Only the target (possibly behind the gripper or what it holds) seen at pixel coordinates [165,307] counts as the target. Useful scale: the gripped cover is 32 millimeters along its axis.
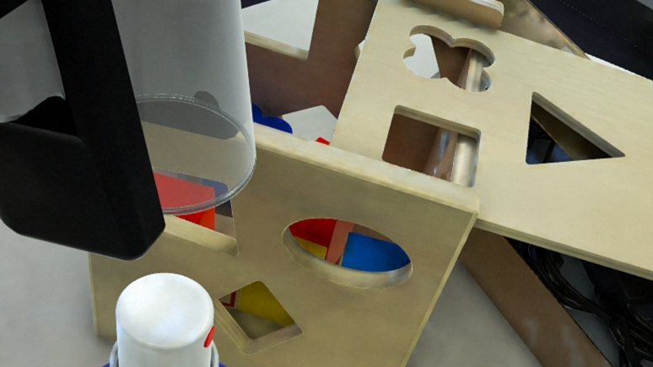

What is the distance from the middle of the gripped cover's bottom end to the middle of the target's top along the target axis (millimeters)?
38.6 mm
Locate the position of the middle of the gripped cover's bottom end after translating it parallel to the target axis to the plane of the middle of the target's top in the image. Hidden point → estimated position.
(163, 308)
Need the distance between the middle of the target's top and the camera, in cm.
14.8 cm
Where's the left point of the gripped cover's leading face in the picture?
(72, 150)
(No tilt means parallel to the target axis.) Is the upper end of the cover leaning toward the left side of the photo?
Yes
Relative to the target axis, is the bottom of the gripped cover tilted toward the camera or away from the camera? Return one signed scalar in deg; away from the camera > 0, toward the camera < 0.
-1
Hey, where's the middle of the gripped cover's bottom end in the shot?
(166, 153)
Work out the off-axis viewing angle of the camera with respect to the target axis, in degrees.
36°
